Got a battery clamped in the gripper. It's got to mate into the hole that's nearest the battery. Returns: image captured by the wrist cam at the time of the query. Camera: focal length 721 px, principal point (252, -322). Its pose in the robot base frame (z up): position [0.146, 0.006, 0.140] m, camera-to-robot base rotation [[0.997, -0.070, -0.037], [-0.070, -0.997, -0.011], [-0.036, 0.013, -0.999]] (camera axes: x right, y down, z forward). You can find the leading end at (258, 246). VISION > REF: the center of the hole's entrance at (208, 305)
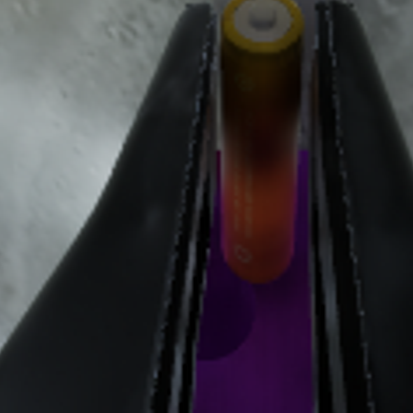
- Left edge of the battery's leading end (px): (222, 246)
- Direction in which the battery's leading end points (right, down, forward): [-0.01, 0.94, 0.35]
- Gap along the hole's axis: 2 mm
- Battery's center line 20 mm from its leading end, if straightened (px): (261, 133)
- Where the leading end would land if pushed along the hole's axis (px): (257, 259)
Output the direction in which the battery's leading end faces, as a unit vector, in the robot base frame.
[-0.09, -0.94, -0.33]
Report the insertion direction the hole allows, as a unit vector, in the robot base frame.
[-0.10, -0.97, -0.22]
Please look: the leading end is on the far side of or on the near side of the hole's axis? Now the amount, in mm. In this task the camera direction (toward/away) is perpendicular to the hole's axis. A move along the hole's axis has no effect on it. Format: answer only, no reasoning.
Far side, 6 mm
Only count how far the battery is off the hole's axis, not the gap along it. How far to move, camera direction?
6 mm toward the camera.
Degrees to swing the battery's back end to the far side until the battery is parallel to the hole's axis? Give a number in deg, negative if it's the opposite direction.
7
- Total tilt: 7°
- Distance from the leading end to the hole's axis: 9 mm
